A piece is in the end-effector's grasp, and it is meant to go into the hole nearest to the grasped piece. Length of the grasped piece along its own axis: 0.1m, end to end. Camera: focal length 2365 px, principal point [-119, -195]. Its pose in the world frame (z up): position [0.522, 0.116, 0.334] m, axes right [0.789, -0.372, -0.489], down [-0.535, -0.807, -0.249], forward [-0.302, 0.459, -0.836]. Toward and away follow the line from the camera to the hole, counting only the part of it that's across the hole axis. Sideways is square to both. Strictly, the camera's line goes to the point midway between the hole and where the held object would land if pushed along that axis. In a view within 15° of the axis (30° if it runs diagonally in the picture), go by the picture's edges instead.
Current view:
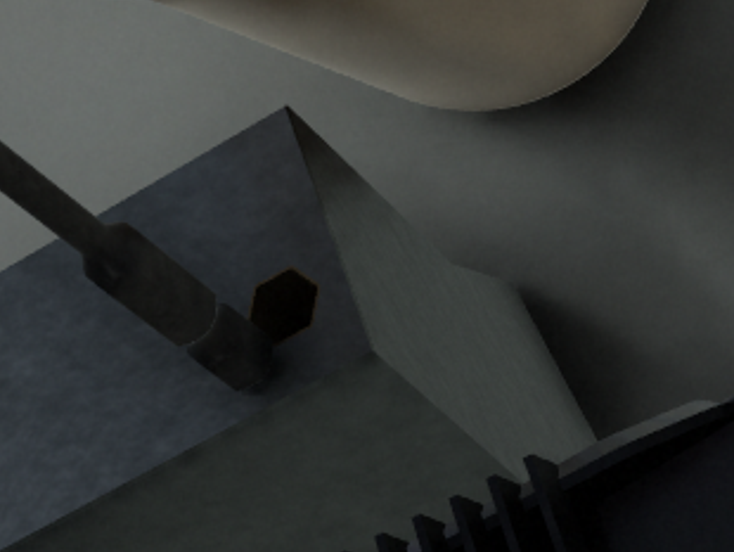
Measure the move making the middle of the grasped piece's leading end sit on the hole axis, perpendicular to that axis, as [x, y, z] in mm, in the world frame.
[5.0, 4.1, -1.8]

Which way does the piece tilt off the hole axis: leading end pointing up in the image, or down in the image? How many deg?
1 degree up

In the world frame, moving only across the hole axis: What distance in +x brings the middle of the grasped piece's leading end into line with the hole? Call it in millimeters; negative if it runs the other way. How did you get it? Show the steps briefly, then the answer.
Move down in the image ≈ -6.5 mm, along [-0.90, -0.41, 0.18]
Move away from the camera ≈ 1.8 mm, along [-0.44, 0.82, -0.36]
x: -6.5 × -0.9 + 1.8 × -0.44 = 5.1 mm
=> 5.1

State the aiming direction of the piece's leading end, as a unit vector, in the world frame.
[0.00, -0.37, -0.93]

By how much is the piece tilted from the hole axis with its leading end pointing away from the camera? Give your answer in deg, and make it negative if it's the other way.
2

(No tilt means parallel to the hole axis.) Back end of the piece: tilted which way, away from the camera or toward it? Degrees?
Toward the camera, 2°

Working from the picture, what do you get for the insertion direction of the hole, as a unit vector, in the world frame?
[0.00, -0.40, -0.91]

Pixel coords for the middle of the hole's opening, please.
[283, 305]

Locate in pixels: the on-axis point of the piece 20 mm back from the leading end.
[142, 278]

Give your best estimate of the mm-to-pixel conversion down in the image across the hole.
10.0

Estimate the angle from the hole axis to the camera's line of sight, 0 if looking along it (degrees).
40

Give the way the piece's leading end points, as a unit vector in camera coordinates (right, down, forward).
[0.59, 0.53, 0.60]

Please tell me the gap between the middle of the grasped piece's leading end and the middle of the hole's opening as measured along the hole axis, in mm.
0.9

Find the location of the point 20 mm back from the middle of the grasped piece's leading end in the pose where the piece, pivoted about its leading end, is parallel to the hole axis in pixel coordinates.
[141, 272]

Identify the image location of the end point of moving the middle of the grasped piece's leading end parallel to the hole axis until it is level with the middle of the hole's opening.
[252, 365]
